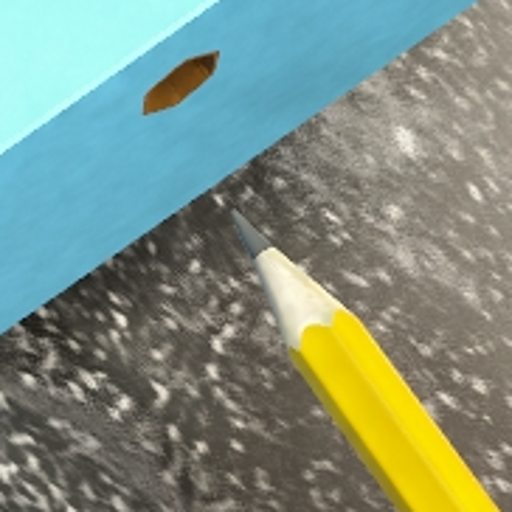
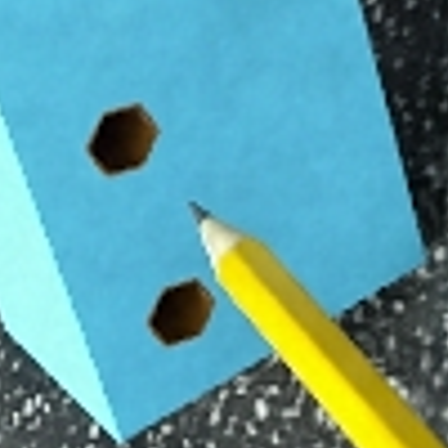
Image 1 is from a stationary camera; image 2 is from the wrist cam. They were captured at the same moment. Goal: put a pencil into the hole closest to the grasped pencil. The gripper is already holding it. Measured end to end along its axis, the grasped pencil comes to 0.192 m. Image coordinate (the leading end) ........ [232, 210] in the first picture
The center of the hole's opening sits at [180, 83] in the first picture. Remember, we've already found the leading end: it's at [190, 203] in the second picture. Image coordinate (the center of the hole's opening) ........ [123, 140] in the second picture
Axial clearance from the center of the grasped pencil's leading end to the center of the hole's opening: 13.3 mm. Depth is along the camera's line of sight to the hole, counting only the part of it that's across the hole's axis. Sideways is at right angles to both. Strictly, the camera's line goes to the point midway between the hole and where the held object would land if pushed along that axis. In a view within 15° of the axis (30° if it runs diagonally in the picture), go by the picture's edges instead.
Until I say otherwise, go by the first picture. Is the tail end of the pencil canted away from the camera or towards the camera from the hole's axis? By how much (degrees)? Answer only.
towards, 6°
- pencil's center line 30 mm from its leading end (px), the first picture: [418, 469]
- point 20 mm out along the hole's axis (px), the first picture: [305, 241]
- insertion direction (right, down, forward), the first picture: [-0.50, -0.74, 0.44]
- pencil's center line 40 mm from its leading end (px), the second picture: [345, 382]
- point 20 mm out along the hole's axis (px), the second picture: [204, 205]
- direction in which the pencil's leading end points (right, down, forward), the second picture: [-0.52, -0.44, 0.73]
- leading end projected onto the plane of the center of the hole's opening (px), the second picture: [137, 160]
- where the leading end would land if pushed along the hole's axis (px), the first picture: [151, 107]
